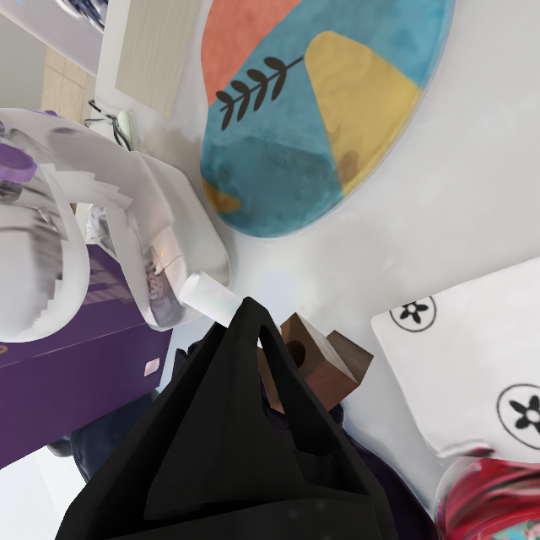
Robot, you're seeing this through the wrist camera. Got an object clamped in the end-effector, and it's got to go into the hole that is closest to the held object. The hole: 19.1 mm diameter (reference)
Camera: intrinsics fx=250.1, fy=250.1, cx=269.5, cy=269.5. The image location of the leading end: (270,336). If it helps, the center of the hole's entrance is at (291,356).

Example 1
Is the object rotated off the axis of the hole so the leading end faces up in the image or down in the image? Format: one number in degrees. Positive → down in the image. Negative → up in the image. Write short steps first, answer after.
Leading end at (270,336)
50 mm back along its center line: (190,284)
If it were straight, that would be at (191,281)
The difference has a component of 3.8 px down in the image
At about 2.58 px/mm, that's 3.8 / 2.58 = 1.5 mm
Its back end leans asin(1.5 / 50) = 2° that way, so its leading end points up in the image
So: -2
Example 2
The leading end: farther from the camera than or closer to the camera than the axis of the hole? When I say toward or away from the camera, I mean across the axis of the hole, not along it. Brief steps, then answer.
Leading end at (270,336), hole at (291,356)
Gap along the axis ≈ 25.3 mm
Pushed straight in, it lands at (299,357)
Its miss has a component of 7.7 px closer to the camera
Scale that way ≈ 1.35 px/mm
Offset = 7.7 / 1.35 = 5.7 mm
So: closer
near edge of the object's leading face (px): (279,342)
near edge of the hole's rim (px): (302,364)
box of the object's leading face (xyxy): [260, 324, 281, 350]
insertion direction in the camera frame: [0.63, 0.58, 0.51]
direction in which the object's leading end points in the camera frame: [0.64, 0.56, 0.53]
